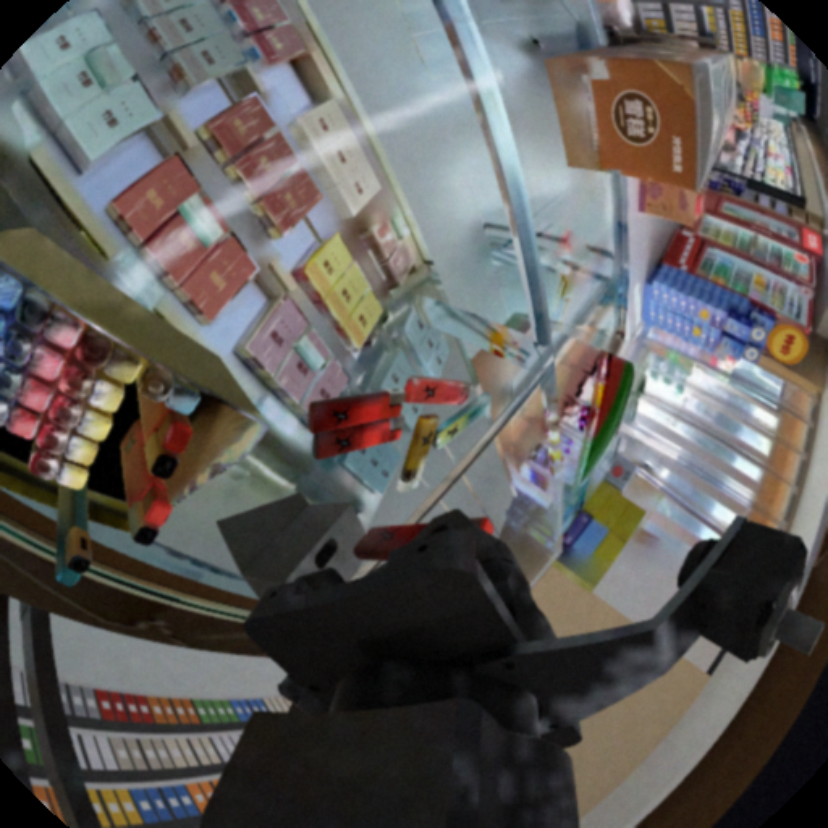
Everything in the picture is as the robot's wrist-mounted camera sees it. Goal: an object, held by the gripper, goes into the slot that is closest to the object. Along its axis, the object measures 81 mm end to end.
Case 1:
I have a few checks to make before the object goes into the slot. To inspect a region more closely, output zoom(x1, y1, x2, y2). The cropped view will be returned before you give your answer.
zoom(260, 440, 450, 630)
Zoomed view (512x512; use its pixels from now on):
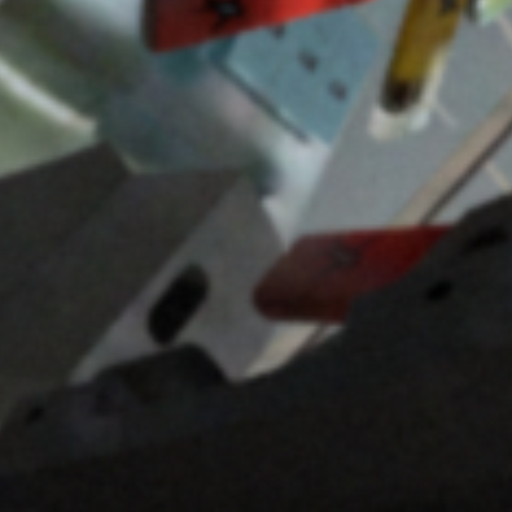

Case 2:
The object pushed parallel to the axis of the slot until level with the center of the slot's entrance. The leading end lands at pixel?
(178, 273)

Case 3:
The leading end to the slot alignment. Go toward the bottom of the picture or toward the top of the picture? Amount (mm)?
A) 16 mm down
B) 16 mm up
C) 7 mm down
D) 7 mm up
C

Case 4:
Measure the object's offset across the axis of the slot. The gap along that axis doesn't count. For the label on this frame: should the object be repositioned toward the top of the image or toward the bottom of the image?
Bottom

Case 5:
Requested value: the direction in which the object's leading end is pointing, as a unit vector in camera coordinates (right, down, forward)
[-0.73, 0.25, 0.64]

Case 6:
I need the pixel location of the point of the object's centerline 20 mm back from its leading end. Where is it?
(349, 276)

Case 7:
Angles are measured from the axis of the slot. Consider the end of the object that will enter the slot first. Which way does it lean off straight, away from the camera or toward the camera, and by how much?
Away from the camera, 14°

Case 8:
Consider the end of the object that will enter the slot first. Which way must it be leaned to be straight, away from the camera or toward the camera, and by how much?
Toward the camera, 14°

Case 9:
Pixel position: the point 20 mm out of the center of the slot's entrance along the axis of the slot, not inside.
(245, 307)

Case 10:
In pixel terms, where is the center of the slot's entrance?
(178, 304)

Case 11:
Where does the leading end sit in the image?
(285, 276)

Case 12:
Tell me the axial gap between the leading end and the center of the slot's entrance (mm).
31 mm
